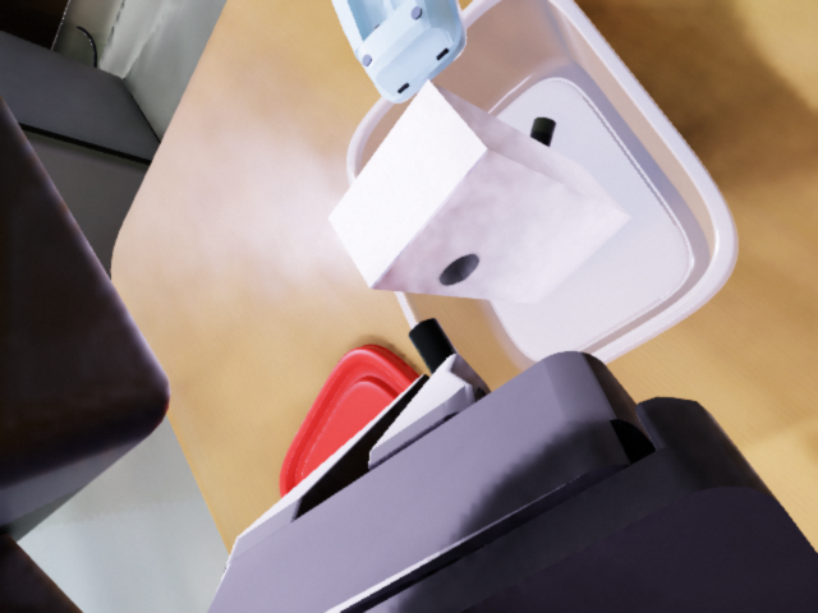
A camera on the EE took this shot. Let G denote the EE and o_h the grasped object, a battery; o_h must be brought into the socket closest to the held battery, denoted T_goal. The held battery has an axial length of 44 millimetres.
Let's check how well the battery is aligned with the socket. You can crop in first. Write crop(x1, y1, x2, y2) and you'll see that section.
crop(290, 190, 530, 430)
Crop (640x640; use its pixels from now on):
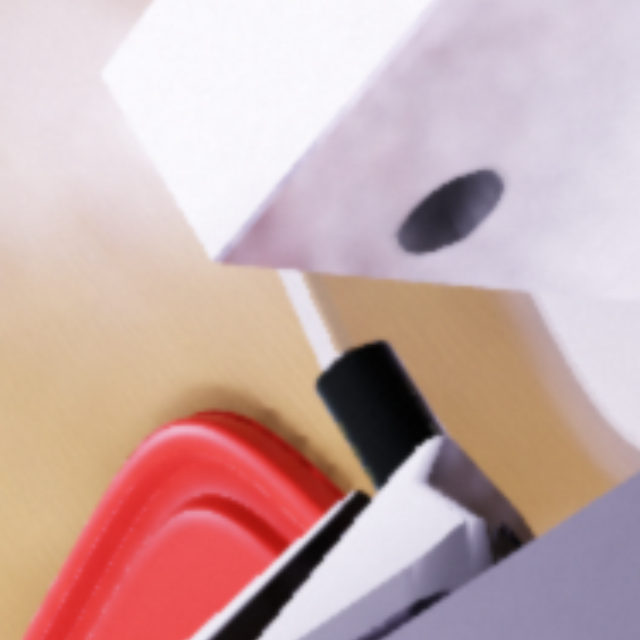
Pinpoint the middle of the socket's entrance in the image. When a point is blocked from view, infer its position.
(450, 214)
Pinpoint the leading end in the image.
(345, 354)
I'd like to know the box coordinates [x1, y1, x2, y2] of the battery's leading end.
[308, 329, 381, 379]
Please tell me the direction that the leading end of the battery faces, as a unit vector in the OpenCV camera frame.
[-0.50, -0.80, 0.32]
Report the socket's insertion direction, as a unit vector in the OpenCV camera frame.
[-0.48, -0.76, 0.45]
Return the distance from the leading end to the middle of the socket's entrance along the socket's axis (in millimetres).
11 mm
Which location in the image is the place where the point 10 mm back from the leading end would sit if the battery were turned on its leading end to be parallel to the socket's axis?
(387, 423)
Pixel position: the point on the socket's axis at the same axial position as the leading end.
(499, 283)
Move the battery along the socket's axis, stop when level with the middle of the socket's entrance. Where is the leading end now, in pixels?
(299, 281)
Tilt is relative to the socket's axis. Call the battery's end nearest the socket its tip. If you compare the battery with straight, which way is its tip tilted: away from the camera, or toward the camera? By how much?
Toward the camera, 8 degrees
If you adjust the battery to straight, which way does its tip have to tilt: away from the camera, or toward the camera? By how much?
Away from the camera, 8 degrees
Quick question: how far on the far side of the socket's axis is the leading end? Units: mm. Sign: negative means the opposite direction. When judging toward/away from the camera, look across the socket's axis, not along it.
-7
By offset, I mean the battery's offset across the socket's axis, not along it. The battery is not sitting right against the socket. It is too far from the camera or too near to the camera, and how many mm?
Too near to the camera, by 7 mm.
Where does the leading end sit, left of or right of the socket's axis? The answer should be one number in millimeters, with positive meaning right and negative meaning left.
-20
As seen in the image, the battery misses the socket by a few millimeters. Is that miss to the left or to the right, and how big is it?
To the left, 20 mm
